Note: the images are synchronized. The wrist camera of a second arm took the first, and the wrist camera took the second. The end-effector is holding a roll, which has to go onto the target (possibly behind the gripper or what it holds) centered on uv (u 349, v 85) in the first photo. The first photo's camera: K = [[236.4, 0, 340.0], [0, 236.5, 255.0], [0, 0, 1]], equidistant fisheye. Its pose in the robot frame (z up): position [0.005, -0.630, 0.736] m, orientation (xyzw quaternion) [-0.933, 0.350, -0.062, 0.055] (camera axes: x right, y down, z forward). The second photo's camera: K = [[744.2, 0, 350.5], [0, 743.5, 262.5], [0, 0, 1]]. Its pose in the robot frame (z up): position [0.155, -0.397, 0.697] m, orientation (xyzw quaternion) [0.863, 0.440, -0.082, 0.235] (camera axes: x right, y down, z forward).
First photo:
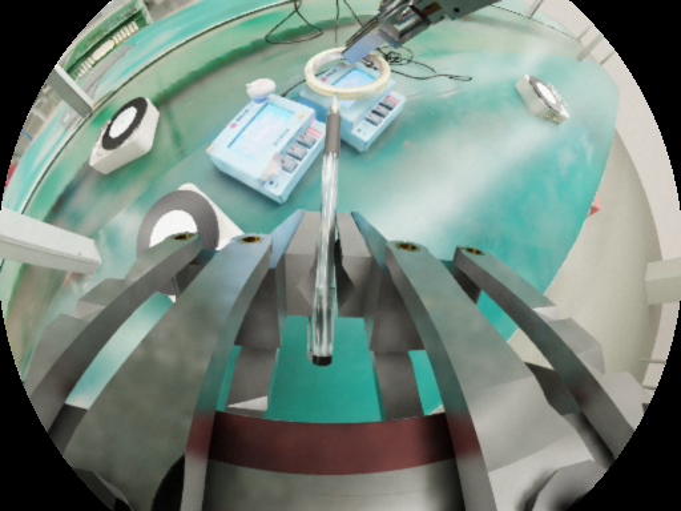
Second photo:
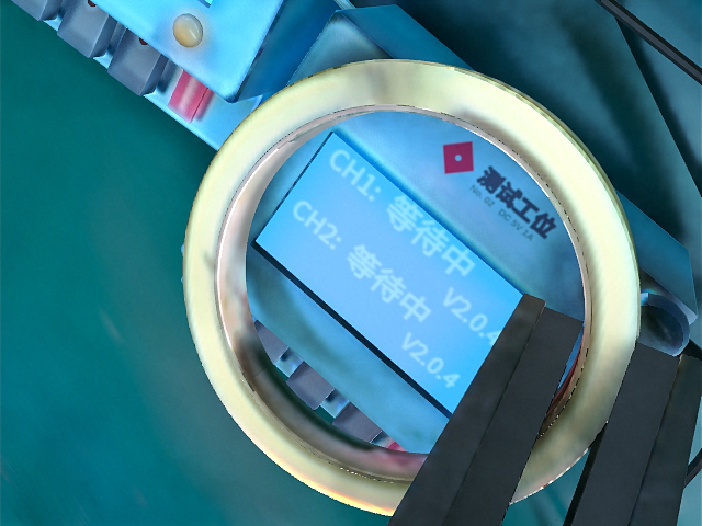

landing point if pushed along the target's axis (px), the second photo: (420, 267)
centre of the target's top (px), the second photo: (408, 281)

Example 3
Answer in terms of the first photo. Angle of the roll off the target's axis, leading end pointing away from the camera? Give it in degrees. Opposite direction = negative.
0.7
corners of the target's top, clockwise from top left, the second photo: (335, 8), (701, 319), (469, 509), (176, 250)

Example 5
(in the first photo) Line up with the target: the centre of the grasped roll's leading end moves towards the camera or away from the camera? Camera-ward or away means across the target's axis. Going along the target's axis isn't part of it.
towards

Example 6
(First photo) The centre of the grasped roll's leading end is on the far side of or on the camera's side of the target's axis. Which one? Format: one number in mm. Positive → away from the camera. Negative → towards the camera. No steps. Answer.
2
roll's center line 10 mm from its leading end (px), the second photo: (389, 302)

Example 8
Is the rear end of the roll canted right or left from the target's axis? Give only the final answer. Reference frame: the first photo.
left

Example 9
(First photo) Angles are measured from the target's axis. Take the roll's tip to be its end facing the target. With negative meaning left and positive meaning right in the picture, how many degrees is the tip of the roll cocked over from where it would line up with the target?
6.8°
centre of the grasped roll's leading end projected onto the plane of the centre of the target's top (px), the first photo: (346, 83)
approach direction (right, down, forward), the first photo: [-0.08, 0.15, 0.99]
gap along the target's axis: 14 mm

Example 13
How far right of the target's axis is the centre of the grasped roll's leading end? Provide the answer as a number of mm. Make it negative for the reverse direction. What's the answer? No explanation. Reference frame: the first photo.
-4

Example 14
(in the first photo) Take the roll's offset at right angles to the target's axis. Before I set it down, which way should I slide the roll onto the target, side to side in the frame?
Right
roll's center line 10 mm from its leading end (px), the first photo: (347, 68)
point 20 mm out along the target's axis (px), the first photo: (351, 72)
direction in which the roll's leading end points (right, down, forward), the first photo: [0.04, 0.15, 0.99]
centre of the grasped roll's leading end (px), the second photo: (402, 289)
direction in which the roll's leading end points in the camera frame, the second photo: [0.34, -0.22, 0.91]
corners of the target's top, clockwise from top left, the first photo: (297, 94), (346, 57), (396, 81), (352, 122)
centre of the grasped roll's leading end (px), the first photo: (347, 74)

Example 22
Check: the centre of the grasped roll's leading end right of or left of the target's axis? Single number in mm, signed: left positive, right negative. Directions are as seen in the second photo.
-3

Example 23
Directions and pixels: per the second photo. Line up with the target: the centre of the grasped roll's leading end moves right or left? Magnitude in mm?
3 mm left
